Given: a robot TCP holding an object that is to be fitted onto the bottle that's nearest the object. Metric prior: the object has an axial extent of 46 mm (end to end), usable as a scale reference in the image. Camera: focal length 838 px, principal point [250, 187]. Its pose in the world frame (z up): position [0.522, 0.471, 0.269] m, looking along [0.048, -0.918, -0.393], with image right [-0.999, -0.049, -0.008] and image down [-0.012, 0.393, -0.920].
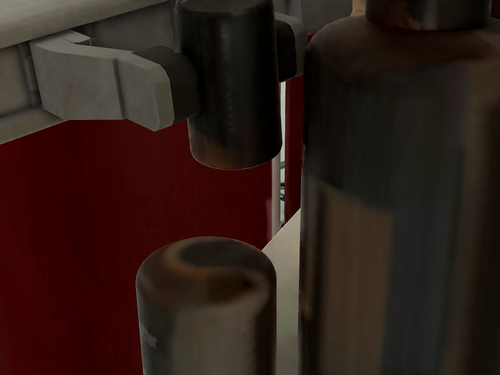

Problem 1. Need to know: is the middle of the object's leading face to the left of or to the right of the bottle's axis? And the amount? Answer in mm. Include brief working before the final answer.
Lower end at [236, 149], bottle at [205, 253]
Gap along the axis ≈ 30.1 mm
Pushed straight on, it lands at [238, 240]
Its miss has a component of 32.6 px to the right
Scale that way ≈ 3.27 px/mm
Offset = 32.6 / 3.27 = 10.0 mm
Answer: 10.0 mm right
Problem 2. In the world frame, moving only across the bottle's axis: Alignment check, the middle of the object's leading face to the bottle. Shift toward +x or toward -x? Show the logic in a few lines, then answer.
Move to the right ≈ -10.0 mm, along [-1.00, -0.09, 0.00]
Move further from the camera ≈ -8.0 mm, along [0.09, -1.00, 0.00]
x: -10.0 × -1.0 + -8.0 × 0.09 = 9.3 mm
Answer: +x
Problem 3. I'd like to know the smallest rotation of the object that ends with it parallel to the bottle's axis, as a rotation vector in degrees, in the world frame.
[8, -3, 0]
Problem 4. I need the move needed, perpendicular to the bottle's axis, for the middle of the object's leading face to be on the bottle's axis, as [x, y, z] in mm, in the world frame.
[9.2, 8.9, 0.0]
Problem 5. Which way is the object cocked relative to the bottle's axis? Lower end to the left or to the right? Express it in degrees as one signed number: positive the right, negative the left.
4
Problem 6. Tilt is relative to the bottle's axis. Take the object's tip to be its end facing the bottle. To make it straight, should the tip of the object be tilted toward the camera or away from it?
The tip should be tilted 7° toward the camera.
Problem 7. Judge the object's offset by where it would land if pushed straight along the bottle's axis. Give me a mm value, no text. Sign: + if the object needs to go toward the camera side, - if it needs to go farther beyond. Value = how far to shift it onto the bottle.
8.0
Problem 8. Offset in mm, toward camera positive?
-8.0 mm
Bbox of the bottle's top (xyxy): [160, 233, 250, 275]
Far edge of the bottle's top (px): [206, 233]
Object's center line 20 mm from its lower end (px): [231, 87]
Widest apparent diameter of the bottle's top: 90 px
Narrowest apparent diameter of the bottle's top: 42 px
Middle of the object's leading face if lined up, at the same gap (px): [202, 160]
